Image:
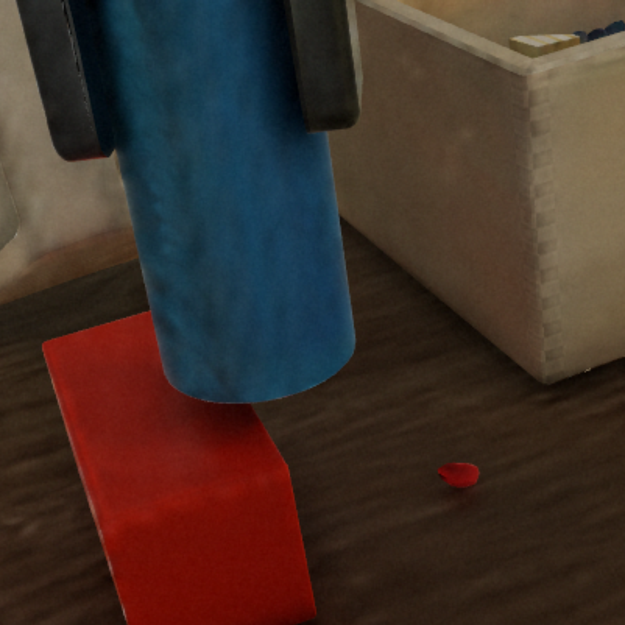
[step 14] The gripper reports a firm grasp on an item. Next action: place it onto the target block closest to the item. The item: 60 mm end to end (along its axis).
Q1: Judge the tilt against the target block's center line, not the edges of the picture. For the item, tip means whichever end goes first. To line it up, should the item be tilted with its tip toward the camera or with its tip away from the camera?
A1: Tilt it 3.1° with its tip away from the camera.

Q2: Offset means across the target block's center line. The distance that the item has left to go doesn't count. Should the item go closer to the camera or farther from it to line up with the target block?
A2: Farther

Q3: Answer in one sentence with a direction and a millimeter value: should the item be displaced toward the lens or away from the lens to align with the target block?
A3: It should be displaced 6 mm away from the lens.

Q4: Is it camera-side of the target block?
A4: Yes.

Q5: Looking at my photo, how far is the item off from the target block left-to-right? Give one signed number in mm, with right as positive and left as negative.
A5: +18 mm
